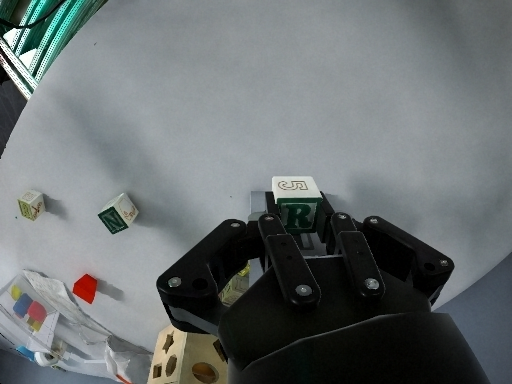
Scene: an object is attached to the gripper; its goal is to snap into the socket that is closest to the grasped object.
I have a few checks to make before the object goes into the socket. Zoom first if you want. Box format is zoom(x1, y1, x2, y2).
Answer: zoom(250, 150, 350, 250)
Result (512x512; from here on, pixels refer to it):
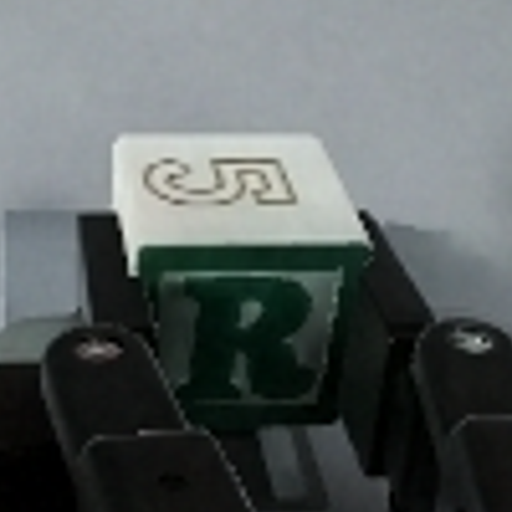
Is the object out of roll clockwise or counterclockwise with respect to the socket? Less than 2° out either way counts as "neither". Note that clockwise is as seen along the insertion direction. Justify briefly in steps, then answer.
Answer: Across its leading end, its midline runs from (113, 367) to (317, 362)
Matched to the socket, that would run from (113, 367) to (317, 362)
So it's rolled about 0°
Answer: neither
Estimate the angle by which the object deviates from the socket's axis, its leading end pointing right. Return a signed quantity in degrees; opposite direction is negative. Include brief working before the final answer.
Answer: Leading end at (216, 365)
30 mm back along its center line: (235, 185)
If it were straight, that would be at (240, 182)
The difference has a component of 4.6 px left
At about 7.46 px/mm, that's 4.6 / 7.46 = 0.6 mm
Its back end leans asin(0.6 / 30) = 1° that way, so its leading end points right
Answer: +1
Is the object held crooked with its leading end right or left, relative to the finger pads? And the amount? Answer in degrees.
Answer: 0°
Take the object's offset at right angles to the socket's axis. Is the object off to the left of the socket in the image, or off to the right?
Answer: It's off to the right.
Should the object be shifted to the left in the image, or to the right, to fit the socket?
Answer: It should be shifted to the left.
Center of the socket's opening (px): (188, 431)
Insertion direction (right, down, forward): [-0.03, 0.88, 0.48]
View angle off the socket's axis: 52°
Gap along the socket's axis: 11.6 mm
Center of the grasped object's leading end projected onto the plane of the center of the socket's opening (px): (208, 427)
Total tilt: 2°
